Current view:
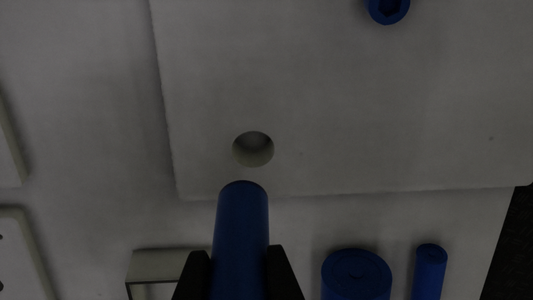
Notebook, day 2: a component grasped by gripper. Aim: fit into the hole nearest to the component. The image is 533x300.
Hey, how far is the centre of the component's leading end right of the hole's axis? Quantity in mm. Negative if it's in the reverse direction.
-4.0
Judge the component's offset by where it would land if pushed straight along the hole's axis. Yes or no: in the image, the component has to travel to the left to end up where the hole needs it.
No
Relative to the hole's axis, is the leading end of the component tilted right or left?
right
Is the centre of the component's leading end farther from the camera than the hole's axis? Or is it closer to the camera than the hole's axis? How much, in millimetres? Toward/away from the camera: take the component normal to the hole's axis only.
5.0 mm closer
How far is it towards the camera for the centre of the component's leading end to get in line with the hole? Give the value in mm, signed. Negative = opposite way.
-5.0
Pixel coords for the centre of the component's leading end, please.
[243, 199]
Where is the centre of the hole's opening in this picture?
[253, 149]
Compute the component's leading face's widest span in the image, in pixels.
50
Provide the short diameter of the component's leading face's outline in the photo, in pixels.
40
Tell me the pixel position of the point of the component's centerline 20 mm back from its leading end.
[241, 243]
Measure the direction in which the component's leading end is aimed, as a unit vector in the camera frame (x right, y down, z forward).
[-0.01, -0.52, 0.86]
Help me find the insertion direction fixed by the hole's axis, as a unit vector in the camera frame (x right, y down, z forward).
[-0.05, -0.52, 0.85]
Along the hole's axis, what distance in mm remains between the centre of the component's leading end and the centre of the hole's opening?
38.3 mm
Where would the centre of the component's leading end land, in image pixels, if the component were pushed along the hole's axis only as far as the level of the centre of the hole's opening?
[242, 139]
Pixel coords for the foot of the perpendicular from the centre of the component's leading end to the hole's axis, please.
[255, 211]
